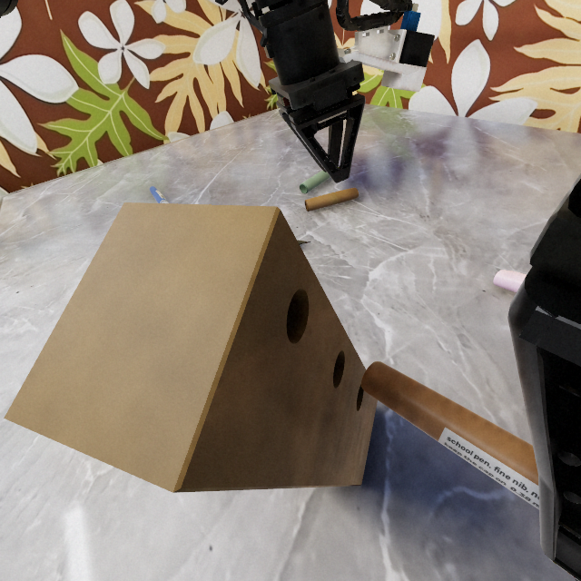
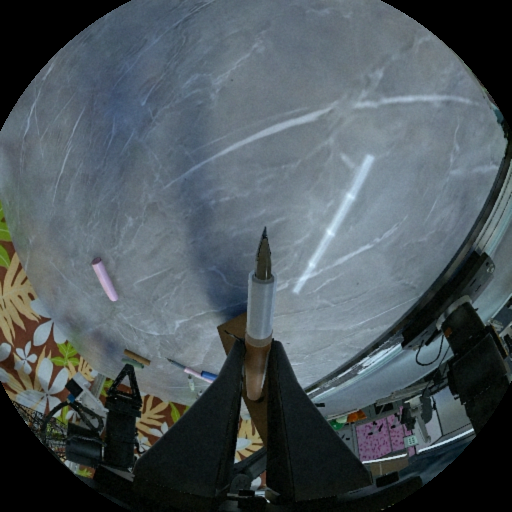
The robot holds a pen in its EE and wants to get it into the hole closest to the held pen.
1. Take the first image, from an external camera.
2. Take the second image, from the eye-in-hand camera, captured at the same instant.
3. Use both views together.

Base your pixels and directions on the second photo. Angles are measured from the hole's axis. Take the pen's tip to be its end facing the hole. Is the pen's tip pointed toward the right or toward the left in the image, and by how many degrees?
Toward the left, 20°

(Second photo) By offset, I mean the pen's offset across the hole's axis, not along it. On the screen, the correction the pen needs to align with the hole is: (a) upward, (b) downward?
(a) upward

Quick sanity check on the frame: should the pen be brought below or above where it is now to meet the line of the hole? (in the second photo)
Above

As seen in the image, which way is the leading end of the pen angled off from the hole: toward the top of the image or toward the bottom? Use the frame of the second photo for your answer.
bottom
